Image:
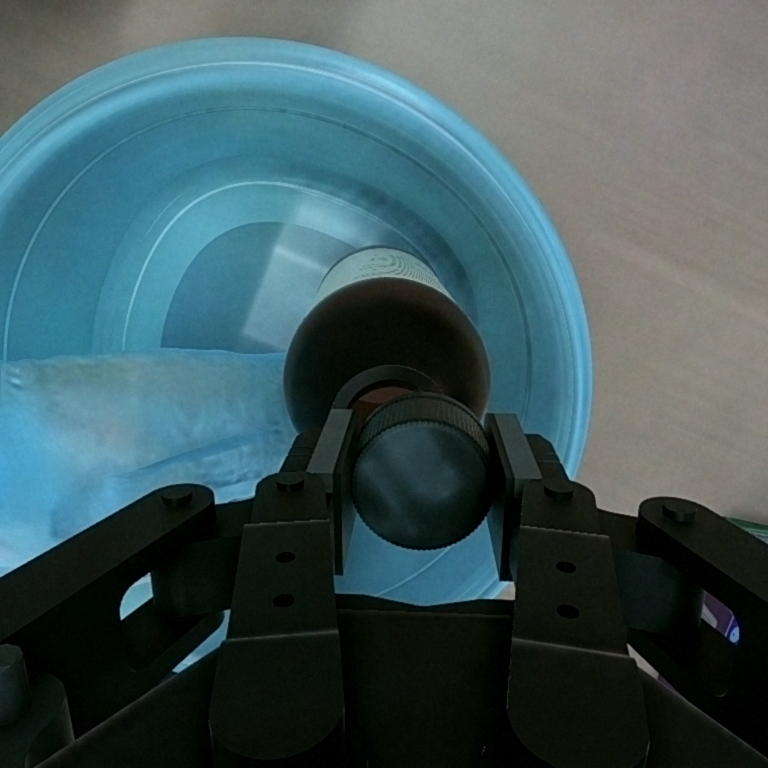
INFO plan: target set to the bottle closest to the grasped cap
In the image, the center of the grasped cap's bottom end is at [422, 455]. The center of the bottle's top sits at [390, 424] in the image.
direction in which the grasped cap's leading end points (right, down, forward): [0.06, -0.29, 0.96]
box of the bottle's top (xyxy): [329, 366, 451, 480]
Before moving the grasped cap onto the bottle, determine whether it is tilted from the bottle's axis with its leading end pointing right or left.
right
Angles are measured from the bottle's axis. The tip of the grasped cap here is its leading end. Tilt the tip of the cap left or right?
Left
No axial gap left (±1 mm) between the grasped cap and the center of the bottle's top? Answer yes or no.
no
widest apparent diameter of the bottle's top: 122 px
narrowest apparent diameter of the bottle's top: 114 px
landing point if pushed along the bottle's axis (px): [416, 421]
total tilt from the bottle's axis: 4.2°
